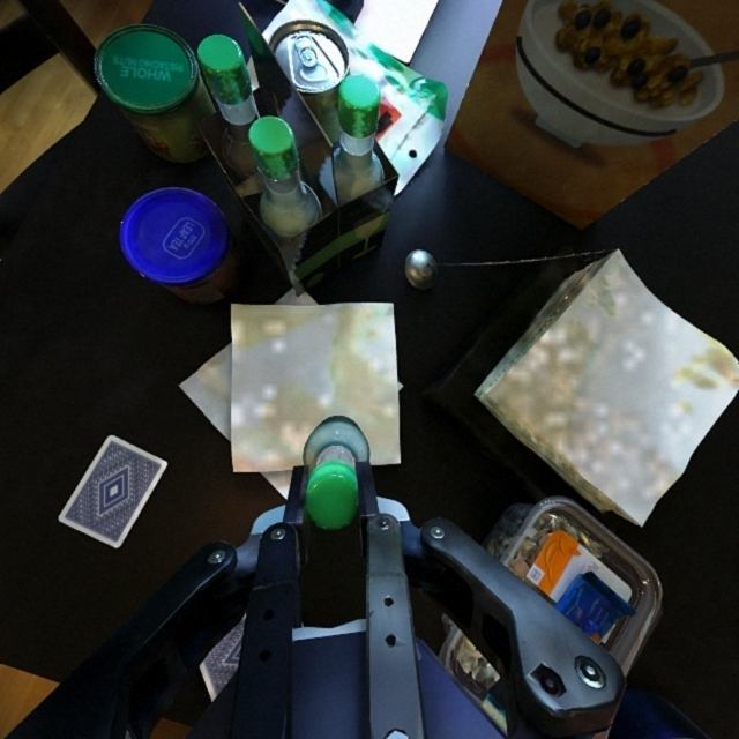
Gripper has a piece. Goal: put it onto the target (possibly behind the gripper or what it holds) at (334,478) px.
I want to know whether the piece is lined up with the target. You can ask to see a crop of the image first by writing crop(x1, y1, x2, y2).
crop(280, 410, 400, 530)
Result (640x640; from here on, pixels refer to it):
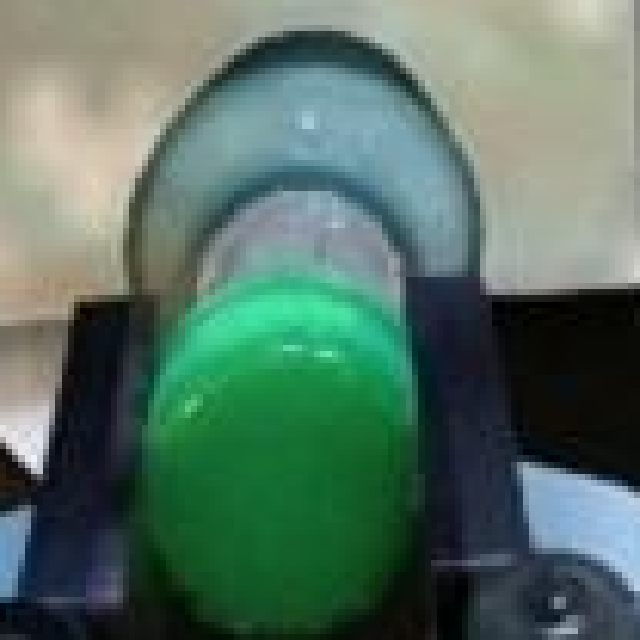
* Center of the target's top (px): (292, 366)
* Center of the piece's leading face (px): (292, 398)
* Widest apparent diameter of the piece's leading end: 276 px
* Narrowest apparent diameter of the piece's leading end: 266 px
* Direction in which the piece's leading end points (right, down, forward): [-0.08, -0.03, 1.00]
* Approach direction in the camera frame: [-0.09, 0.10, 0.99]
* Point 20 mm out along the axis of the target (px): (287, 427)
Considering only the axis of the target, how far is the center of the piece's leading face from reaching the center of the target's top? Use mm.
Unclear when looking along the axis: probably 0 to 7 mm. A look from the side would help.
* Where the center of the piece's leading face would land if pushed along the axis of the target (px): (293, 393)
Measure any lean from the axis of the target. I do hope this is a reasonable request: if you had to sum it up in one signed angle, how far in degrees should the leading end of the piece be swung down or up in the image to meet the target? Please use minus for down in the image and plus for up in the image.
-7°
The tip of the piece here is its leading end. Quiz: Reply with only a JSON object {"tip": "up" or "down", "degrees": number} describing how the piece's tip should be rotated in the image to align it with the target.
{"tip": "down", "degrees": 7}
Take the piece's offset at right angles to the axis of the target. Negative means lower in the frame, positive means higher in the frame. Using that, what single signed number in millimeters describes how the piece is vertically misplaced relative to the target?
-2.4 mm
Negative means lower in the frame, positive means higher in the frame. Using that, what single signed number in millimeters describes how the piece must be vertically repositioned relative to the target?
+2.4 mm
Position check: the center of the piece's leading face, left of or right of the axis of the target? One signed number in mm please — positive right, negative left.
0.0
